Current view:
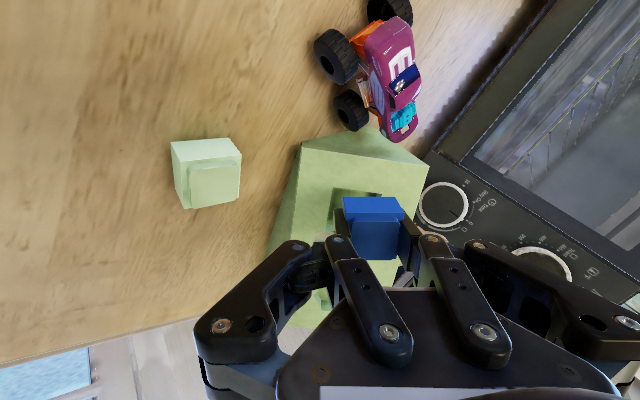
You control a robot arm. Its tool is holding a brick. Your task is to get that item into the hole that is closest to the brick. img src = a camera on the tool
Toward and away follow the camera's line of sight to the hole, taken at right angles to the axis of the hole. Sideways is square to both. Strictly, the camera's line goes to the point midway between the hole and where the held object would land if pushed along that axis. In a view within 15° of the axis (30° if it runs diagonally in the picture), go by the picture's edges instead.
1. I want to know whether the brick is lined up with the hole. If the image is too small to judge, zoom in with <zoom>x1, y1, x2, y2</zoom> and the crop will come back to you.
<zoom>310, 110, 450, 250</zoom>
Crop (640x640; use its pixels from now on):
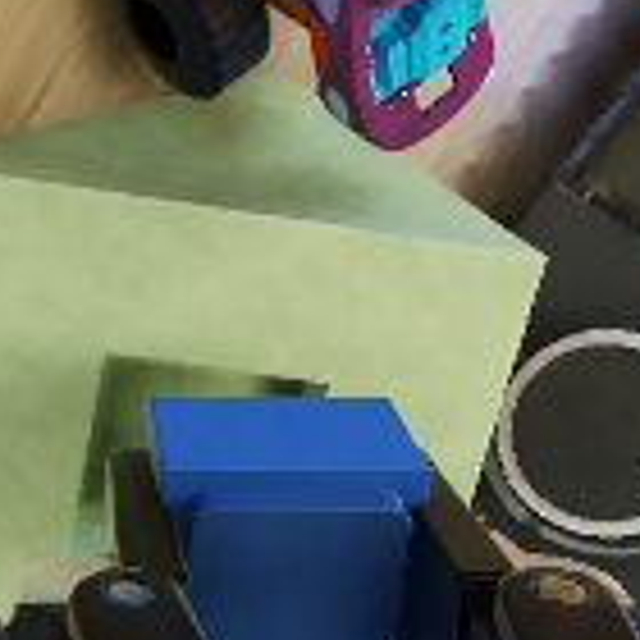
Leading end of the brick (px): [259, 500]
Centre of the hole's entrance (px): [195, 471]
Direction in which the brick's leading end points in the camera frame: [-0.01, -0.46, 0.89]
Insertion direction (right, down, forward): [-0.01, -0.38, 0.93]
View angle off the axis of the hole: 26.0°
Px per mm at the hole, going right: 6.3
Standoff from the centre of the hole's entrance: 26 mm
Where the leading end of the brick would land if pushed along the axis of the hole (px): [231, 428]
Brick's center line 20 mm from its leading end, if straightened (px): [287, 572]

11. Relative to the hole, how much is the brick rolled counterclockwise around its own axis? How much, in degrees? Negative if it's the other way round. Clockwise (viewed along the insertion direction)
8.2

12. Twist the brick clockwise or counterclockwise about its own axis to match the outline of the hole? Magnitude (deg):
Clockwise, 8.2°

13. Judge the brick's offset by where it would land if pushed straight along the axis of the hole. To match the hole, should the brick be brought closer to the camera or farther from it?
Farther

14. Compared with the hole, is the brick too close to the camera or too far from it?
Too close

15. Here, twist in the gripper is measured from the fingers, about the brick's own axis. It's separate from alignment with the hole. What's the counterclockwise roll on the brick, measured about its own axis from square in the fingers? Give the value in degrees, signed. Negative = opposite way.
-0.4

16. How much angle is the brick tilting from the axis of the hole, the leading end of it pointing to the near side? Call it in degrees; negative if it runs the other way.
4.7

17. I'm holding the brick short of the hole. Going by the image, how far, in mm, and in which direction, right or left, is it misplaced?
8 mm, right

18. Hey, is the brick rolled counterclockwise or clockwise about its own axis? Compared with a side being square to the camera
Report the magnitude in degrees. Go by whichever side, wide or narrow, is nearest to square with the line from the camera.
Clockwise, 20.0°
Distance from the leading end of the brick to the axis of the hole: 9 mm
